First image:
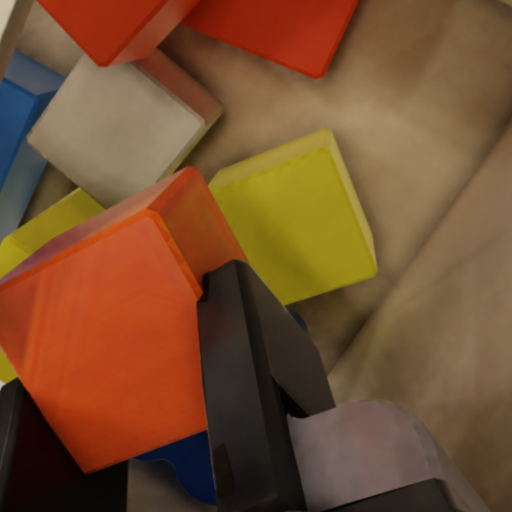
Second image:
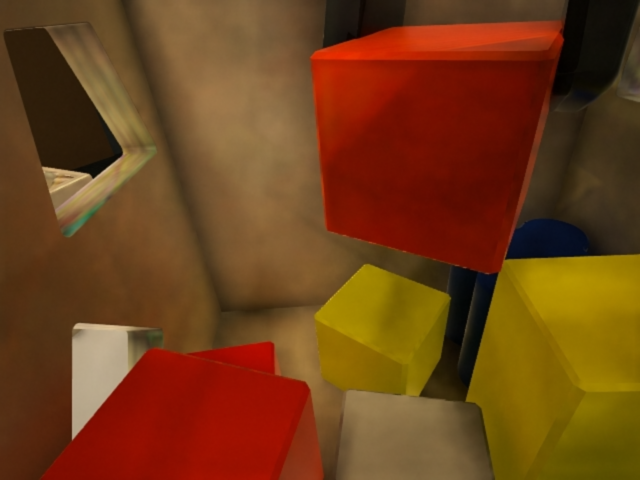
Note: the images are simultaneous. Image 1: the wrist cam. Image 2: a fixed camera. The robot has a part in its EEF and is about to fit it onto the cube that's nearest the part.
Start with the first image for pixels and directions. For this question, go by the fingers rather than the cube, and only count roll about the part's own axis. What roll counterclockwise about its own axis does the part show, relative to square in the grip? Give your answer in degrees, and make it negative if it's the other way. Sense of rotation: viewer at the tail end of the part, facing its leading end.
-4
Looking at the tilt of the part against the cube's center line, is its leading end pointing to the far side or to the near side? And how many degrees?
0°
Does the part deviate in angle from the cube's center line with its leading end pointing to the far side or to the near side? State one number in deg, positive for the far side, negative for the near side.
0
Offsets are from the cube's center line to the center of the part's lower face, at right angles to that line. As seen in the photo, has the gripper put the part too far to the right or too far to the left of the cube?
It has put it too far to the left.
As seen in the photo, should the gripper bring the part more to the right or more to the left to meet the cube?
It should bring it more to the right.
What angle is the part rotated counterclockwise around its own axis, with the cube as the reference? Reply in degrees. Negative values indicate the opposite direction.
6
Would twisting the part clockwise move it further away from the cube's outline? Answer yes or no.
No
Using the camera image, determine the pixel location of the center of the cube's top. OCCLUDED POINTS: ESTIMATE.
(285, 236)
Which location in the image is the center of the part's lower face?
(161, 279)
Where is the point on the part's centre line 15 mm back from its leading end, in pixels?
(138, 314)
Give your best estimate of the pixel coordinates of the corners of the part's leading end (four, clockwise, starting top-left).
(47, 240), (195, 161), (282, 320), (131, 383)
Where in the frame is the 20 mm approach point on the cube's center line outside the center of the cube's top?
(278, 267)
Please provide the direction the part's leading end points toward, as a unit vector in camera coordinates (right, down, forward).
[0.26, -0.29, 0.92]
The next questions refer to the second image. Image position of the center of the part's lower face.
(429, 211)
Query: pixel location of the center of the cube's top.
(382, 304)
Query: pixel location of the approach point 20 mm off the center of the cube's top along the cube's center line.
(384, 247)
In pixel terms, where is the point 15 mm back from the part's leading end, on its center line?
(437, 130)
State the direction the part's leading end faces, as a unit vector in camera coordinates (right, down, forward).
[0.08, 0.82, 0.56]
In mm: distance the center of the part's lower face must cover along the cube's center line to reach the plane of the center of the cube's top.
40 mm
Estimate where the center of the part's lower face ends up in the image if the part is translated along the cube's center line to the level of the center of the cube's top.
(414, 352)
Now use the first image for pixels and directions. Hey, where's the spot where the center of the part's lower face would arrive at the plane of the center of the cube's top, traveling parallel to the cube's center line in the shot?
(203, 216)
